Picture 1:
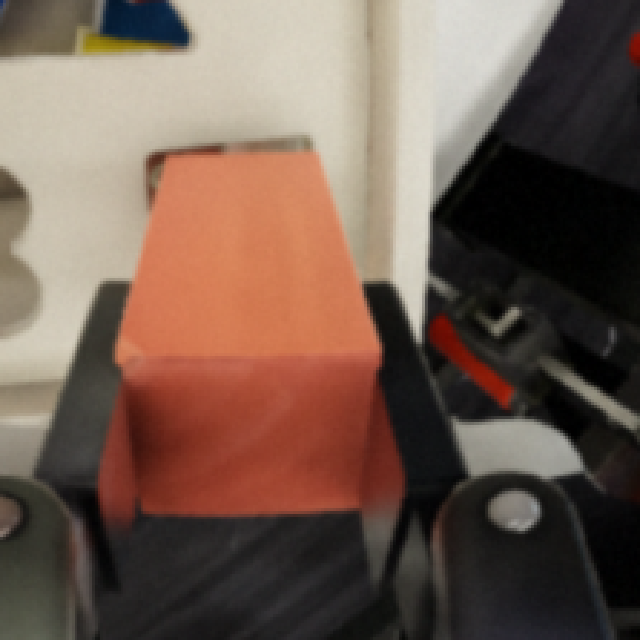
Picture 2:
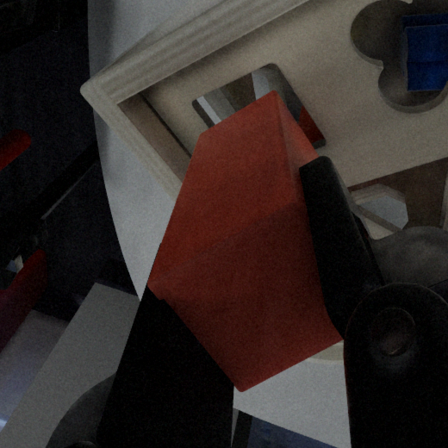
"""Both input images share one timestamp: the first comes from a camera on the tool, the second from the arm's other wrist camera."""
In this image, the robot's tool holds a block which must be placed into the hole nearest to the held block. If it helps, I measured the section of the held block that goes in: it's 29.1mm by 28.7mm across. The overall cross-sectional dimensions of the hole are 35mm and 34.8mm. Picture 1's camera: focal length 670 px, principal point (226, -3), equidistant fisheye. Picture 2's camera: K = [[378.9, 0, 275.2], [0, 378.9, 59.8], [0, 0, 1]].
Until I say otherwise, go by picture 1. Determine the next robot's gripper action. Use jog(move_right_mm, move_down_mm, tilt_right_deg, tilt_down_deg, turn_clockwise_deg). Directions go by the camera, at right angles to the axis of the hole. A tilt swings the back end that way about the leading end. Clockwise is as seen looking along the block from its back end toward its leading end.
jog(0.4, 4.1, 17, -5, 1)
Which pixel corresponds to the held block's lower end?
(244, 219)
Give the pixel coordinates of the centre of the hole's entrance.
(234, 224)
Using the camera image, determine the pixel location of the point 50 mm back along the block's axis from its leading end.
(251, 393)
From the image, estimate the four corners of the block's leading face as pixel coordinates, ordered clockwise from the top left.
(165, 153), (319, 147), (317, 278), (175, 283)
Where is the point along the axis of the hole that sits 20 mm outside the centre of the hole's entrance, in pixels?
(268, 264)
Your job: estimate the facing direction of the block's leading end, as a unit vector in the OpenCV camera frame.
[0.01, -0.15, 0.99]
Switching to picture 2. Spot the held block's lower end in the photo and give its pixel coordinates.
(260, 146)
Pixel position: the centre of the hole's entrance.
(258, 123)
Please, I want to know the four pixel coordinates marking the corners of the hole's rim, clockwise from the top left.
(189, 102), (274, 60), (328, 144), (244, 175)
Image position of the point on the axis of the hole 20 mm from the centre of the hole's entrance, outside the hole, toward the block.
(243, 162)
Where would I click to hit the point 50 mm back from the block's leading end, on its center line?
(262, 261)
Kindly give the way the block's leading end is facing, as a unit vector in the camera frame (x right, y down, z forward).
[-0.05, -0.23, 0.97]
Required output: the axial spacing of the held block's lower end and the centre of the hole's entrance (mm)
7.8 mm
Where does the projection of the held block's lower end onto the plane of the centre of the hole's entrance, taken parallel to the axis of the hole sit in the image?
(265, 132)
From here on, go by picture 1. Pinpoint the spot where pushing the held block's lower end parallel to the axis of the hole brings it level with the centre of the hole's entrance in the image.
(232, 206)
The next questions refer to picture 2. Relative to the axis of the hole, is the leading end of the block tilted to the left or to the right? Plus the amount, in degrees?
left, 8°
